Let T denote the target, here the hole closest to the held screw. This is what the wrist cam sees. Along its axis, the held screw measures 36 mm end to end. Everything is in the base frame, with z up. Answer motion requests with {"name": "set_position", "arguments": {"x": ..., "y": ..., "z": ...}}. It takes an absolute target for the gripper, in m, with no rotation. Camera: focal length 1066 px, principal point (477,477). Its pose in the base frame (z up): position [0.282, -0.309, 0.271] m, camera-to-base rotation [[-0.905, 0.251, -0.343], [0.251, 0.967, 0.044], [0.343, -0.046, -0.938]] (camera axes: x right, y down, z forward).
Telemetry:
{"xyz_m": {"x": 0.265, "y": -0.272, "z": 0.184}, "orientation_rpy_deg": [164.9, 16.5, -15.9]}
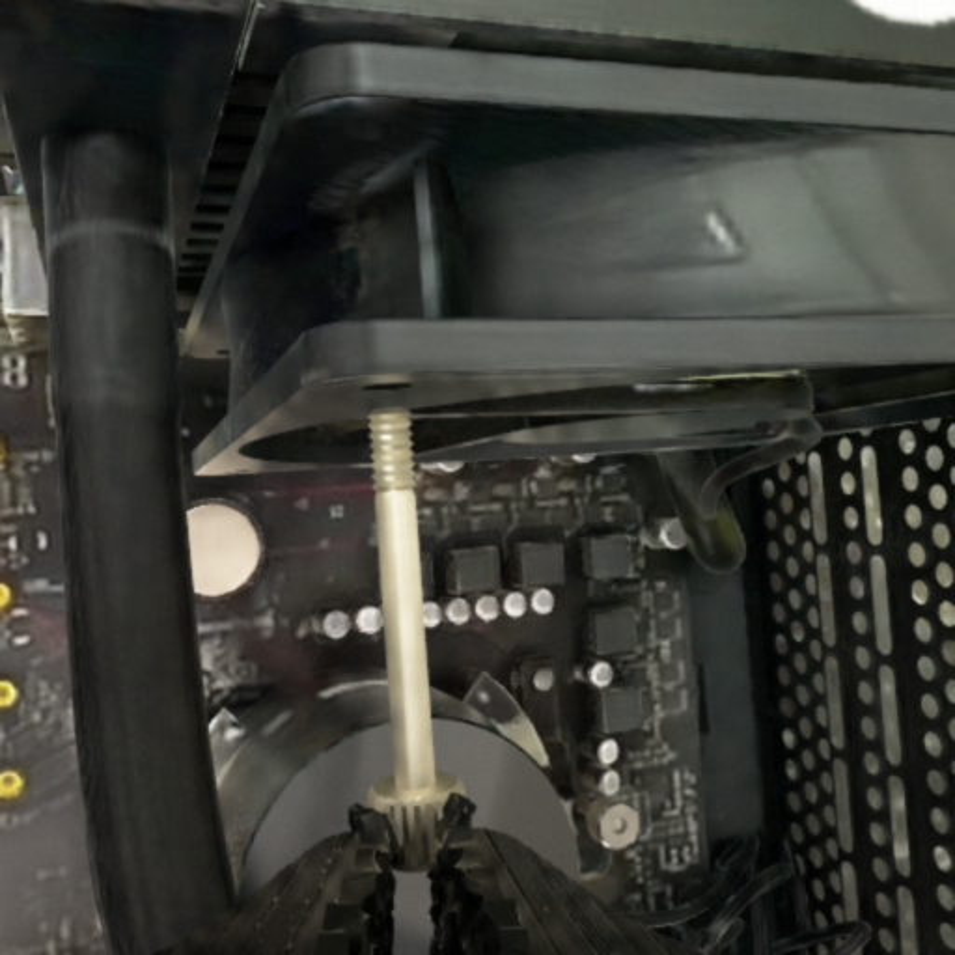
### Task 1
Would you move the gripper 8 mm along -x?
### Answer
{"name": "set_position", "arguments": {"x": 0.257, "y": -0.272, "z": 0.184}}
